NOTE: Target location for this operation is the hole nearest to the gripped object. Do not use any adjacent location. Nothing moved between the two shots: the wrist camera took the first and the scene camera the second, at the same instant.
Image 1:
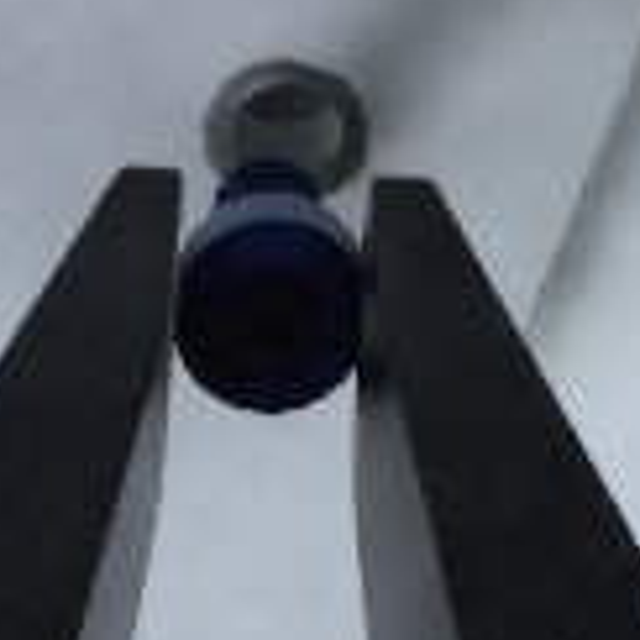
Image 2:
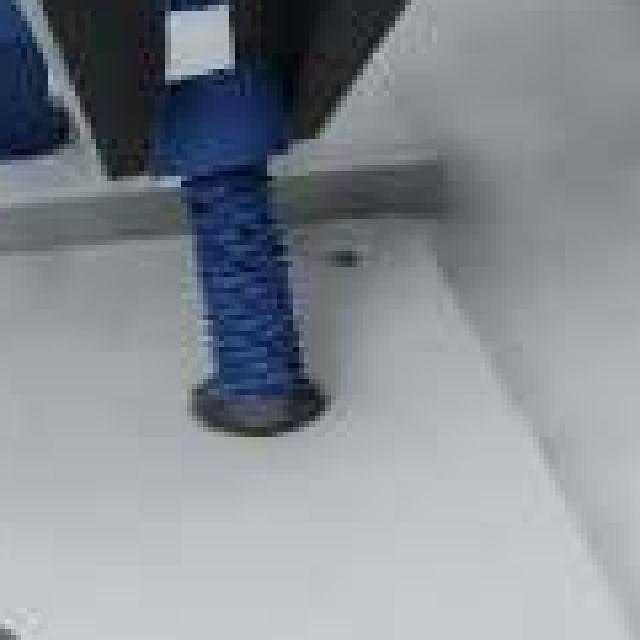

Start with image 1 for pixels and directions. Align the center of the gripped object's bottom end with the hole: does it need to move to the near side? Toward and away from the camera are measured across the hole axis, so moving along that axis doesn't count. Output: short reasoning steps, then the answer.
Image 1: leading end at (266, 210), hole at (285, 134)
Image 2: leading end at (261, 390), hole at (257, 401)
Let g be the gap along the axis, d the offset away from image 1's camera, and s the offset to the right in image 1
s ≈ -1.6 mm
In image 1 it looks 5.6 mm out along the axis: 0.5 g + 0.87 d + 0.01 s = 5.6
In image 2 it looks 1.0 mm out along the axis: 0.86 g - 0.46 d + 0.22 s = 1.0
Solving: g = 3.8 mm, d = 4.2 mm
Answer: yes
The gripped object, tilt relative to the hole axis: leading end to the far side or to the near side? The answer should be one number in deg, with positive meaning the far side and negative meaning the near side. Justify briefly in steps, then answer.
Leading end at (266, 210)
20 mm back along its center line: (270, 279)
If it were straight, that would be at (269, 367)
The difference has a component of 78.8 px to the near side
At about 12.51 px/mm, that's 78.8 / 12.51 = 6.3 mm
Its back end leans asin(6.3 / 20) = 18° that way, so its leading end points to the far side
Answer: 18
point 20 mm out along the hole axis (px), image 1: (290, 280)
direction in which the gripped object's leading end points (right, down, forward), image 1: [-0.13, -0.06, 0.99]
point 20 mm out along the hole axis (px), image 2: (246, 202)
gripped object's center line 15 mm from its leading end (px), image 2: (231, 224)
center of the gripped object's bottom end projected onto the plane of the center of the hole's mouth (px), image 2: (263, 427)
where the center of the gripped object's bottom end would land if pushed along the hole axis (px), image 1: (266, 184)
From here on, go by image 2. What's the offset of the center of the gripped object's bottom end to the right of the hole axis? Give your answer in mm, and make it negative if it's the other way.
0.5
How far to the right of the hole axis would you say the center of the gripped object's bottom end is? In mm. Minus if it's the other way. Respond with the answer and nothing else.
0.5
